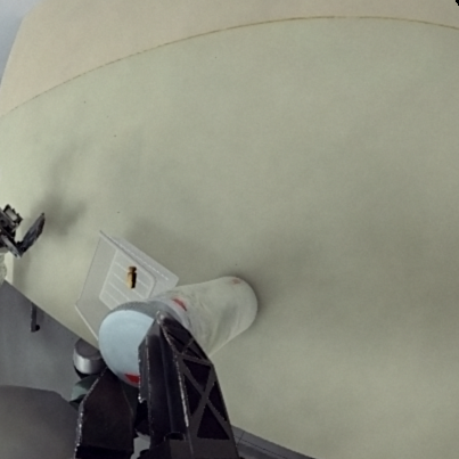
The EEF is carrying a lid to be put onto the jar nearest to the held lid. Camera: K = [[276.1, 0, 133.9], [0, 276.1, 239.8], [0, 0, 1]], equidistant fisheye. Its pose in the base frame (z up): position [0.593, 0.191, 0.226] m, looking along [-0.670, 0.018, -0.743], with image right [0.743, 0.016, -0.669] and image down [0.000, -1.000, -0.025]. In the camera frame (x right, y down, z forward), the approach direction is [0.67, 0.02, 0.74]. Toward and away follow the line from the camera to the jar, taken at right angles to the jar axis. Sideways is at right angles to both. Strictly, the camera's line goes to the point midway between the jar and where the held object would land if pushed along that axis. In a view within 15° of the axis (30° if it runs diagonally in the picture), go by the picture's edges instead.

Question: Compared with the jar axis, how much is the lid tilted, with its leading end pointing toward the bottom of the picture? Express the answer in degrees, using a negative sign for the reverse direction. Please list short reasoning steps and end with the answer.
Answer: Leading end at [144, 344]
10 mm back along its center line: [135, 352]
If it were straight, that would be at [131, 349]
The difference has a component of 4.8 px toward the bottom of the picture
At about 1.91 px/mm, that's 4.8 / 1.91 = 2.5 mm
Its rear end leans asin(2.5 / 10) = 14° that way, so its leading end points toward the top of the picture
Answer: -14

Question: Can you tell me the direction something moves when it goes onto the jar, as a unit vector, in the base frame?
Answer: [0.00, 0.00, -1.00]

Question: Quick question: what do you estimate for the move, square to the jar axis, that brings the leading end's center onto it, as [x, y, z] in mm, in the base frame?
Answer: [1.1, 1.9, 0.0]

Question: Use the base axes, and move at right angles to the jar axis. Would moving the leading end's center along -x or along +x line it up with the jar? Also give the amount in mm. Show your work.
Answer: Move toward the bottom of the picture ≈ -1.1 mm, along [0.50, -0.87, 0.00]
Move to the far side ≈ -2.0 mm, along [-0.87, -0.50, 0.00]
x: -1.1 × 0.5 + -2.0 × -0.87 = 1.2 mm
Answer: +x, 1.2 mm

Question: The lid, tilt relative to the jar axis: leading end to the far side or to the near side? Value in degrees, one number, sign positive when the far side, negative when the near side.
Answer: 5
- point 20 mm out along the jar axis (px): [130, 347]
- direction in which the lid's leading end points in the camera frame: [0.50, -0.15, 0.85]
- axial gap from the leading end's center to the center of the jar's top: 7.5 mm
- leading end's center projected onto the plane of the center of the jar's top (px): [152, 340]
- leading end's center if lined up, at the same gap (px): [146, 341]
